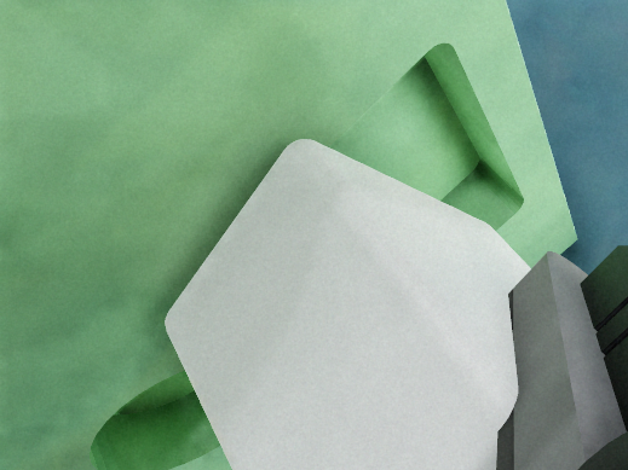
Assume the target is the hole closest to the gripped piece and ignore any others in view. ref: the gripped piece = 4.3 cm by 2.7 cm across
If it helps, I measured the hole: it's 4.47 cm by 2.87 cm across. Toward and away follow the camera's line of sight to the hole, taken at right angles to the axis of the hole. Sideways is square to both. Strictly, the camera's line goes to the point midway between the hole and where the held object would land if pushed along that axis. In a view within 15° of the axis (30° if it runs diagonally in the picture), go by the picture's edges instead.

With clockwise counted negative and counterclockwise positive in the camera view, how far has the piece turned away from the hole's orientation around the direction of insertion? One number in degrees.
+14°

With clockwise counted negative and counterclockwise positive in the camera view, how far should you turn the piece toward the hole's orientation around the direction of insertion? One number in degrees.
-14°

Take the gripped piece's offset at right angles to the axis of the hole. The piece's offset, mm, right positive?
-12 mm

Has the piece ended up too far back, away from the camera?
No

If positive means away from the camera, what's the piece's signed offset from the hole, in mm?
-6 mm

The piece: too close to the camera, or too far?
Too close
